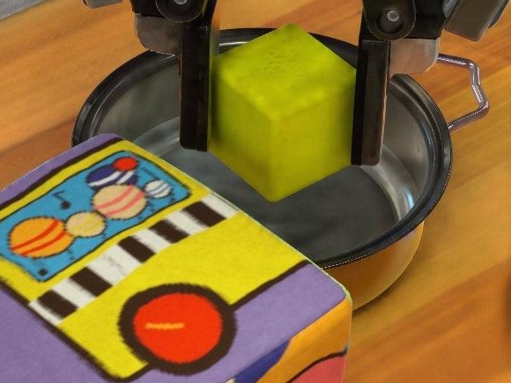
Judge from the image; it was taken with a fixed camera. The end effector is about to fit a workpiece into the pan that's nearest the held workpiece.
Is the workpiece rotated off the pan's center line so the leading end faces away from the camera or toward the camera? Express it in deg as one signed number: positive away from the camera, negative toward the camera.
-1.2

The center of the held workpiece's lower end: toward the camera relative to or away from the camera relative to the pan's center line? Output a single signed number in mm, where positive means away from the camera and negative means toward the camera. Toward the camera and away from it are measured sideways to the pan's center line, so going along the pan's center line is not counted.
-12.9

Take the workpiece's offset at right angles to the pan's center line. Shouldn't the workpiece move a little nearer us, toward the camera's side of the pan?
No
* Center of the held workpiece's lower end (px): (281, 156)
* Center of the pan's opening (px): (262, 142)
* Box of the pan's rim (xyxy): [78, 31, 445, 268]
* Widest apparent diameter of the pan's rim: 367 px
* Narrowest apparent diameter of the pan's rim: 236 px
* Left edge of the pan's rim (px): (78, 136)
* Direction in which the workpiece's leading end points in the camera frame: [-0.01, 0.76, 0.65]
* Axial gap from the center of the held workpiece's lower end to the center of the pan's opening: 6.4 mm
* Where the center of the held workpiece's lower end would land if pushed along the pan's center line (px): (280, 175)
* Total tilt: 1.2 degrees
